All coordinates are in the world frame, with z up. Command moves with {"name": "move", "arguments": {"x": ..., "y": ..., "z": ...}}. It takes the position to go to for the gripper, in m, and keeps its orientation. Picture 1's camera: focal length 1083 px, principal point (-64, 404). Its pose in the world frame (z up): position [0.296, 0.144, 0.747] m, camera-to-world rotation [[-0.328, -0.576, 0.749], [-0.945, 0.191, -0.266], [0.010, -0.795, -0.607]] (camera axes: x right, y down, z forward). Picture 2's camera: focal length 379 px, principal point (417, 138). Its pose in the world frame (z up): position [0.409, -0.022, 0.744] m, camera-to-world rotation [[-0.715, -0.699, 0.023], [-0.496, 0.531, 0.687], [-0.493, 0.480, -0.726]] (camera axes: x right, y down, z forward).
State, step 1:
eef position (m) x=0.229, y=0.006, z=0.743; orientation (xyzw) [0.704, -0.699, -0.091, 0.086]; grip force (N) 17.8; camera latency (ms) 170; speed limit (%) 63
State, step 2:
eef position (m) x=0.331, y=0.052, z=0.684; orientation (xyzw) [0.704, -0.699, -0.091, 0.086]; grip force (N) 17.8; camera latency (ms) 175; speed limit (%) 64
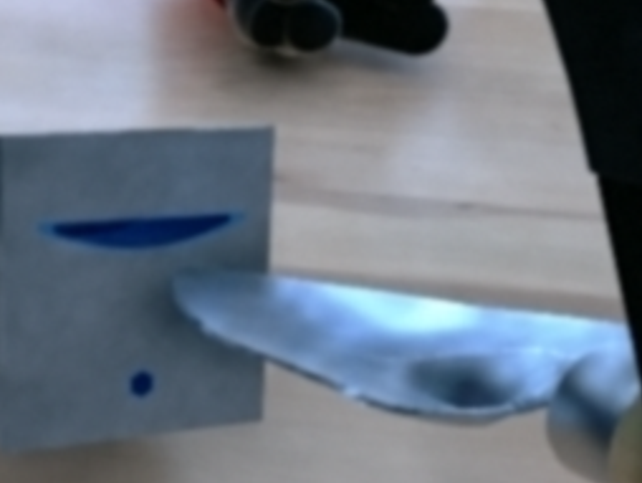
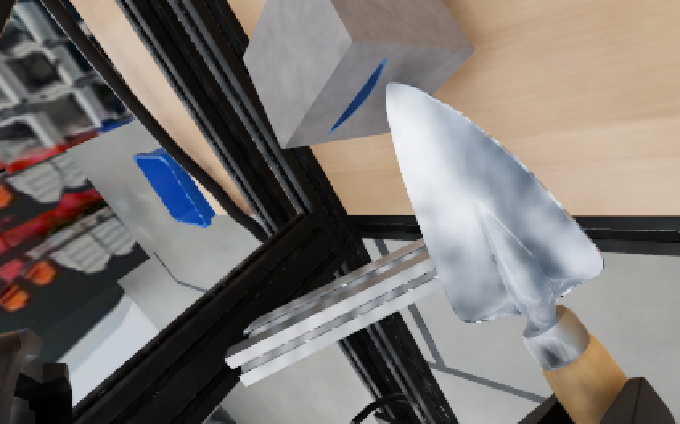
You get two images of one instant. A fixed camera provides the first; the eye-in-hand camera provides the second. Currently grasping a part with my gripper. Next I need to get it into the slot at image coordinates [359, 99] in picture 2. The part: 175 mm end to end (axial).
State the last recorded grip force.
17.8 N
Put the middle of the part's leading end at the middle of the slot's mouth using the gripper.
{"name": "move", "arguments": {"x": 0.334, "y": 0.059, "z": 0.690}}
